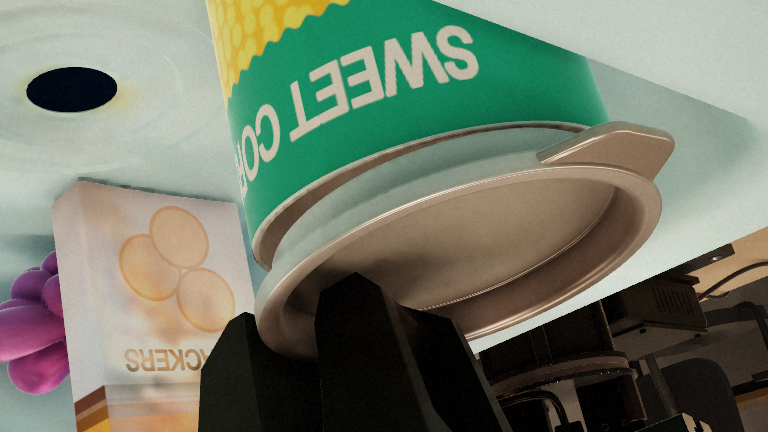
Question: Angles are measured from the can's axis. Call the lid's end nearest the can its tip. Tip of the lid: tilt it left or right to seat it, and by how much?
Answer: Right by 3.3°
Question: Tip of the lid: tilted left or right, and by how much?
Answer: Left by 3.3°
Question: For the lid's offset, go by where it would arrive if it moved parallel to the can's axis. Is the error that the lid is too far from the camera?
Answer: No
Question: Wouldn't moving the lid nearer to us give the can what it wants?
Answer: No
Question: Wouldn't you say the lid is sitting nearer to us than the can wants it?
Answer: Yes
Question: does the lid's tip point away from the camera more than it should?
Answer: yes
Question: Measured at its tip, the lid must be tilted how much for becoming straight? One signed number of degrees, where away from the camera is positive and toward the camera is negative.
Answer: -5.4°
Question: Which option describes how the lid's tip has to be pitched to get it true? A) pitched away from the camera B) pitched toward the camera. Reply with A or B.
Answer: B
